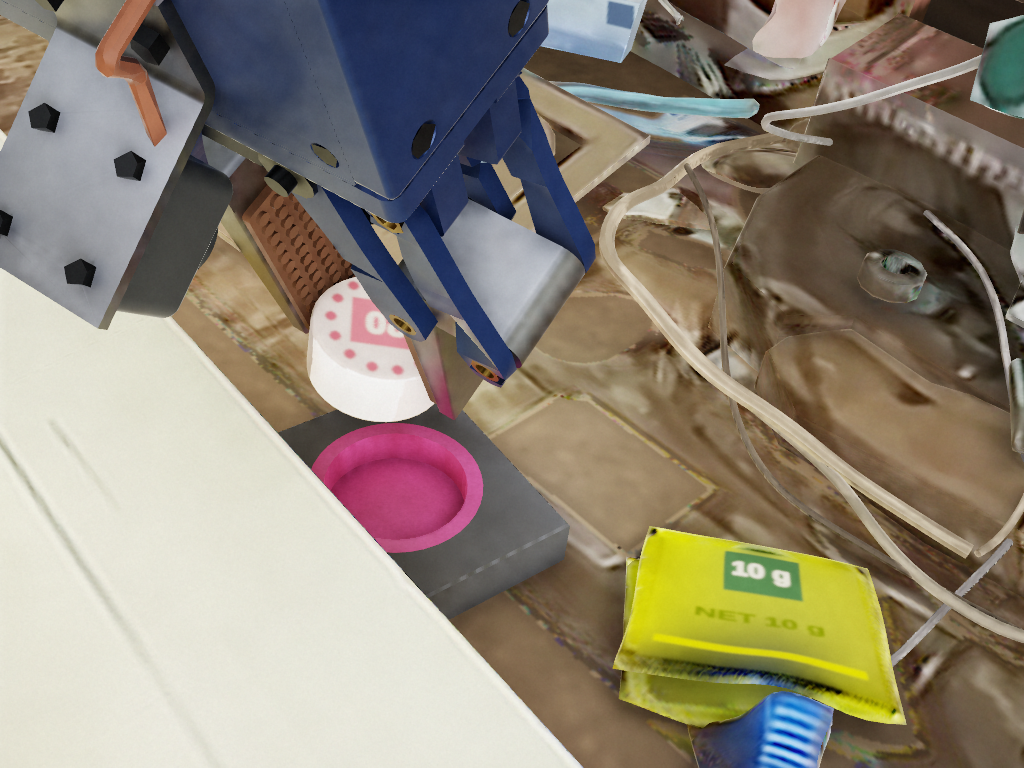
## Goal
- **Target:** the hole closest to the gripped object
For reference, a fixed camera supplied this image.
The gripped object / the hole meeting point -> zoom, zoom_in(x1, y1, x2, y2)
zoom_in(230, 310, 570, 650)
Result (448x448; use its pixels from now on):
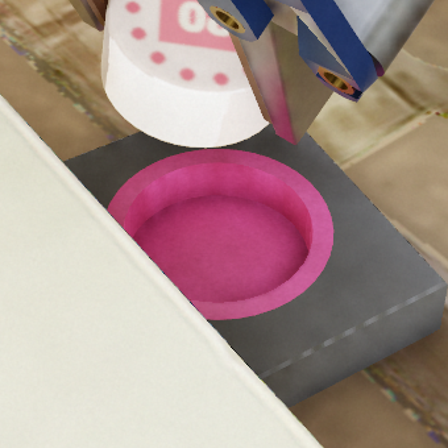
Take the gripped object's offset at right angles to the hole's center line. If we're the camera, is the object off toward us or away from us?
away from us
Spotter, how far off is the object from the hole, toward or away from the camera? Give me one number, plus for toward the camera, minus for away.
-15.6 mm
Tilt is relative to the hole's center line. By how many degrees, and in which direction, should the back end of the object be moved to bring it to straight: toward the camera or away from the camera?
7°, away from the camera
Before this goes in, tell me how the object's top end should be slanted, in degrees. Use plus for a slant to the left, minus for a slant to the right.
+7°
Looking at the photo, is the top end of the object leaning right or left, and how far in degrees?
Right, 7°
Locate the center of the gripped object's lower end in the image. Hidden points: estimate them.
(194, 75)
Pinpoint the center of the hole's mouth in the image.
(218, 229)
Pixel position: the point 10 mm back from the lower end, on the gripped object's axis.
(201, 39)
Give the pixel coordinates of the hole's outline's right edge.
(313, 229)
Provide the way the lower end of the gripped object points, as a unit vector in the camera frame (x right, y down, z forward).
[-0.22, 0.64, 0.74]
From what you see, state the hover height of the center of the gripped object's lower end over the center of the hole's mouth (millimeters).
25.8
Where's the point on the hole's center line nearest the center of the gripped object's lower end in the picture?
(220, 132)
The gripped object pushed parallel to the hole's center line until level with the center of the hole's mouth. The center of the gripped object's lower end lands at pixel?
(194, 171)
